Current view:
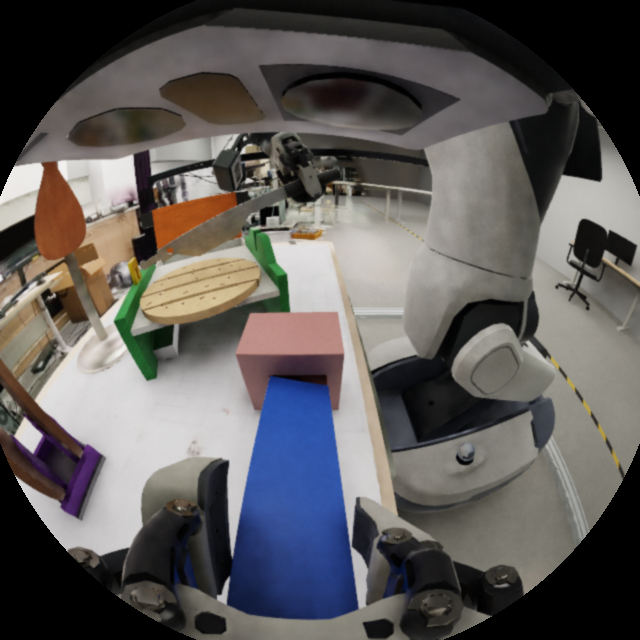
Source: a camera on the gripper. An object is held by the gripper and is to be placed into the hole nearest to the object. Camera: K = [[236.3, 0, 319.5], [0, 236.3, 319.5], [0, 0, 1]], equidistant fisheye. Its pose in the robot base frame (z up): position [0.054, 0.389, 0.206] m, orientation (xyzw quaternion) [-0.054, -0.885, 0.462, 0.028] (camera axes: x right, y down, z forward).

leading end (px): (298, 387)
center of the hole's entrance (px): (298, 380)
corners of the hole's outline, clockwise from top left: (268, 375), (327, 374), (327, 385), (270, 385)
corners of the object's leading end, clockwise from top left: (270, 375), (328, 385), (324, 398), (268, 388)
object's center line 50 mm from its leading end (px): (295, 430)
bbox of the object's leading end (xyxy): [268, 375, 328, 398]
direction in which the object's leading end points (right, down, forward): [-0.05, -0.34, 0.94]
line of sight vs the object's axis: 36 degrees
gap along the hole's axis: 7.1 mm
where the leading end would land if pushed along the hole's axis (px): (298, 381)
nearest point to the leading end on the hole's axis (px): (297, 387)

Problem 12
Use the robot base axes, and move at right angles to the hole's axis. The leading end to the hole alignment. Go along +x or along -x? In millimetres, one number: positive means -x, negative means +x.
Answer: -0.3

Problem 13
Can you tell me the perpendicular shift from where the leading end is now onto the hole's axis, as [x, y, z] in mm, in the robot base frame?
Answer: [0.3, 0.0, 0.5]

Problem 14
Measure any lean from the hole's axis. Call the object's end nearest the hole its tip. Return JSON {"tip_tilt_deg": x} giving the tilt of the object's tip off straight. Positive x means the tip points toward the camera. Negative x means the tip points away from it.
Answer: {"tip_tilt_deg": -15}

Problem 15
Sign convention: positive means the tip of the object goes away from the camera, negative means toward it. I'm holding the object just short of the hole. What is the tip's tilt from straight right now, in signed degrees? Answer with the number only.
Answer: 15

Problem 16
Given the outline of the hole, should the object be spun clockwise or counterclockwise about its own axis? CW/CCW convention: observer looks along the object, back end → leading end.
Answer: counterclockwise

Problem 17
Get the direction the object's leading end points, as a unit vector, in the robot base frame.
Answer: [-0.07, -0.96, -0.26]

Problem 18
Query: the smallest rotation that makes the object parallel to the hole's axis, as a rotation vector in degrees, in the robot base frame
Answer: [-15, 1, -1]

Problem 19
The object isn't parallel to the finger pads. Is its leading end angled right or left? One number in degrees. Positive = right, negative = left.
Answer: 0
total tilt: 15 degrees
